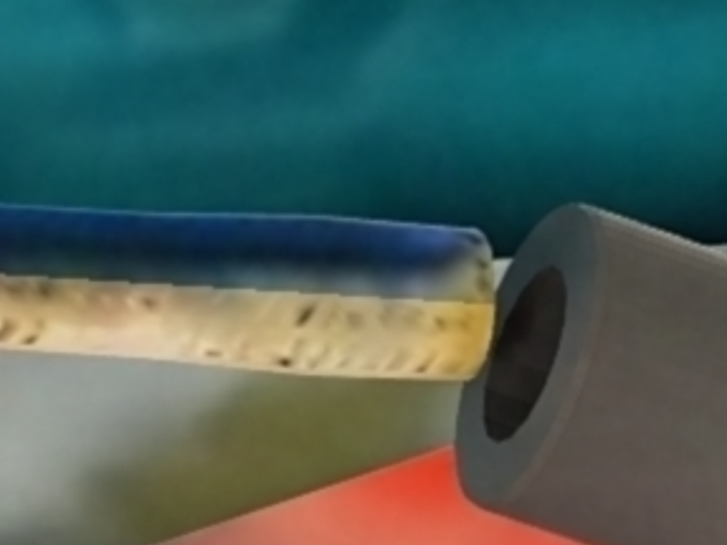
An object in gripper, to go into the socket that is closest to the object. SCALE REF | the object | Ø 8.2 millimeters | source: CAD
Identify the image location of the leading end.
(471, 304)
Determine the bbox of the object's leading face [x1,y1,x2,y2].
[449, 228, 495, 381]
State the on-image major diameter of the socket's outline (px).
185
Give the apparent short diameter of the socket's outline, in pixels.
61
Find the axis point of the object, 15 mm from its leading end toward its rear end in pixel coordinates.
(199, 288)
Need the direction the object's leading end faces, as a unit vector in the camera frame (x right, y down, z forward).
[0.97, 0.06, 0.25]
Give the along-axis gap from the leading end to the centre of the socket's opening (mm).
4
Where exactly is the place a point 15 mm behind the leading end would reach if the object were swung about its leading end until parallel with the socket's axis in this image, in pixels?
(215, 215)
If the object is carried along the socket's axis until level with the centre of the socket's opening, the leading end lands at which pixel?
(541, 329)
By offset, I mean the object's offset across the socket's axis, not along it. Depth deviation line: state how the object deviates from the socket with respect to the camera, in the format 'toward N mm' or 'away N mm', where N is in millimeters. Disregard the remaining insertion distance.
toward 1 mm
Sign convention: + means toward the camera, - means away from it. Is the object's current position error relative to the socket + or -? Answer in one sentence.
The error is +.
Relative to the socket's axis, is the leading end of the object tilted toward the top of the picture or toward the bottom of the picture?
up
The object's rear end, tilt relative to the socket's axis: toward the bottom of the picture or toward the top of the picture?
down
